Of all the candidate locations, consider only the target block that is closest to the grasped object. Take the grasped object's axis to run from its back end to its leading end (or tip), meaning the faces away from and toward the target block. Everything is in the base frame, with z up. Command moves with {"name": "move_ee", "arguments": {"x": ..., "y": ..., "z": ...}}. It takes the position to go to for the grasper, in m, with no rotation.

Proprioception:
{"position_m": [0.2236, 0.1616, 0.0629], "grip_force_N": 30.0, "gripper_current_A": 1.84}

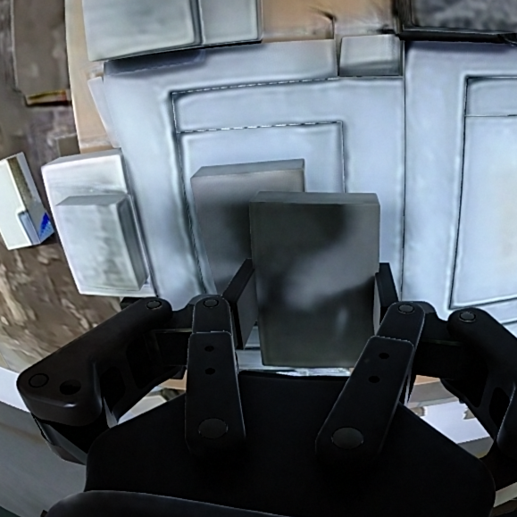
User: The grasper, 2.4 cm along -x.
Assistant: {"name": "move_ee", "arguments": {"x": 0.1996, "y": 0.1616, "z": 0.0629}}
